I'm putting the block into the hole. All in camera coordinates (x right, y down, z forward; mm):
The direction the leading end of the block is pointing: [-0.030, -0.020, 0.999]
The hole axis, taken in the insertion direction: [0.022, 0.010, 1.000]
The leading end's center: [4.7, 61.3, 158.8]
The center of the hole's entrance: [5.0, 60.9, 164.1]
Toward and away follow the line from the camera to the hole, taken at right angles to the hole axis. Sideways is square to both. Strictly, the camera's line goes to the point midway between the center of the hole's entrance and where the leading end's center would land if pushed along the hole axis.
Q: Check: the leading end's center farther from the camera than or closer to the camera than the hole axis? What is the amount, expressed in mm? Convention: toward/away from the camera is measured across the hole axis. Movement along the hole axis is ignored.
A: Farther, 0.5 mm

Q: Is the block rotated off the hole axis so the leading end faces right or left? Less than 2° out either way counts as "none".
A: Left

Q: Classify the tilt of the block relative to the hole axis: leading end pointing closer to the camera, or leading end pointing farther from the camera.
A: Closer
